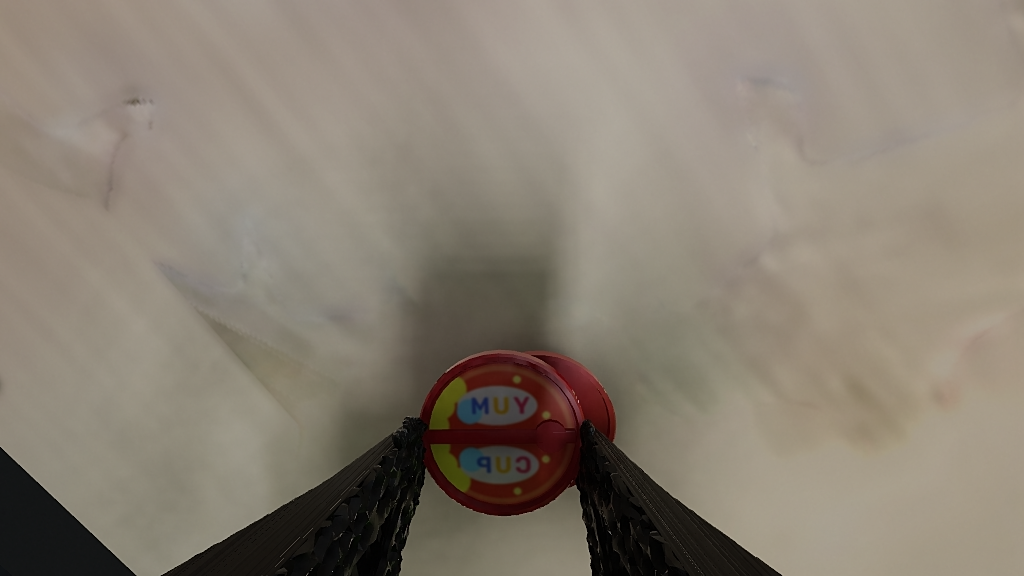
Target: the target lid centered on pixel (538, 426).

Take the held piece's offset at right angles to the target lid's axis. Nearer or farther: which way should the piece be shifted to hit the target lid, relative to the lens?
Farther
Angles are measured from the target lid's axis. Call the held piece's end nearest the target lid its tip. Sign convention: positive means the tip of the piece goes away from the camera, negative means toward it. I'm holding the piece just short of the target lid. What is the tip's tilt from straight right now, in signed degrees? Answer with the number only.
5.2
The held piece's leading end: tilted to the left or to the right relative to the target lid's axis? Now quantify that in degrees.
0.3° left
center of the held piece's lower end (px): (502, 429)
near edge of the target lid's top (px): (540, 354)
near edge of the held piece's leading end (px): (504, 349)
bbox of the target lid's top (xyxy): [462, 355, 614, 493]
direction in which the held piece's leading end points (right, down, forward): [0.04, -0.07, 1.00]
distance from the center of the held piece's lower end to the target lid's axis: 0.012 m
